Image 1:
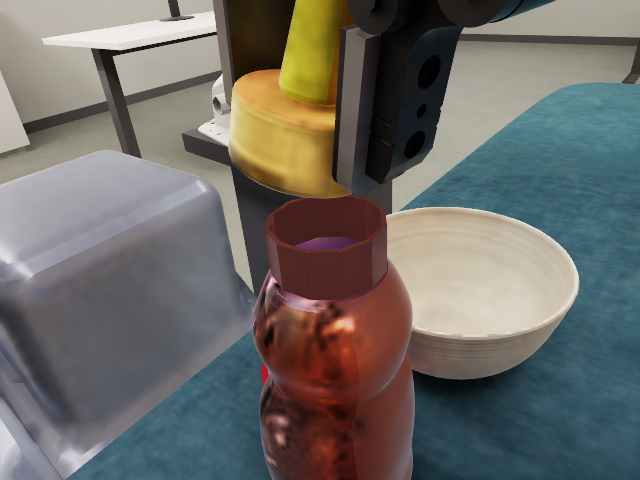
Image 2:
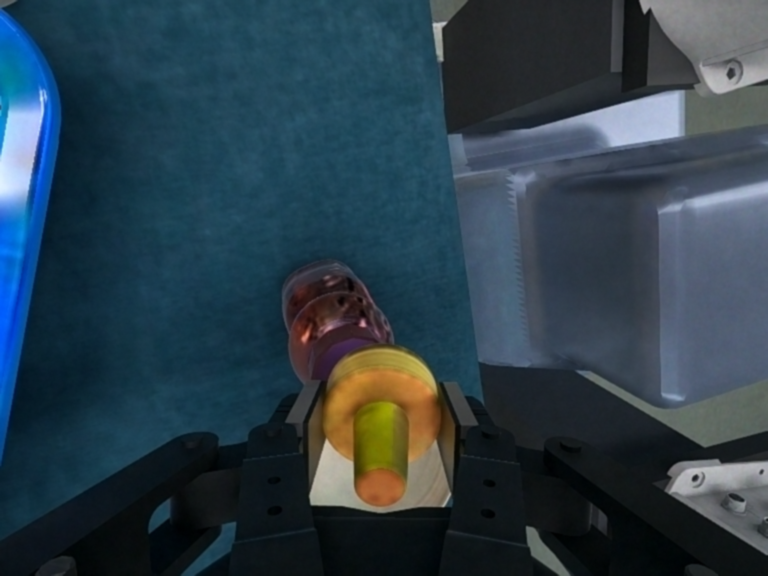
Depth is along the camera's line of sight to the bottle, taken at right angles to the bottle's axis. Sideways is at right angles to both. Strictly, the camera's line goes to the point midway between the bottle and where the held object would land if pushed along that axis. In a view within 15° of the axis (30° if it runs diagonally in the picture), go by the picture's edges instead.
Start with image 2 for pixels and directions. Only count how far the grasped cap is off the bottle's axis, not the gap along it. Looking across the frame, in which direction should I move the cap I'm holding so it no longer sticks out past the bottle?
To the left.
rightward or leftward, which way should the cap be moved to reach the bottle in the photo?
leftward
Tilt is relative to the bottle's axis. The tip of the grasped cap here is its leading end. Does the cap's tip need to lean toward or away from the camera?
It needs to lean away from the camera.
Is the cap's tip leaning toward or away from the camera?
It's leaning toward the camera.
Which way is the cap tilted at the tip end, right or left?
Right
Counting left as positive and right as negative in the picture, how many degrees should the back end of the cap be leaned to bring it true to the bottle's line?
-15°
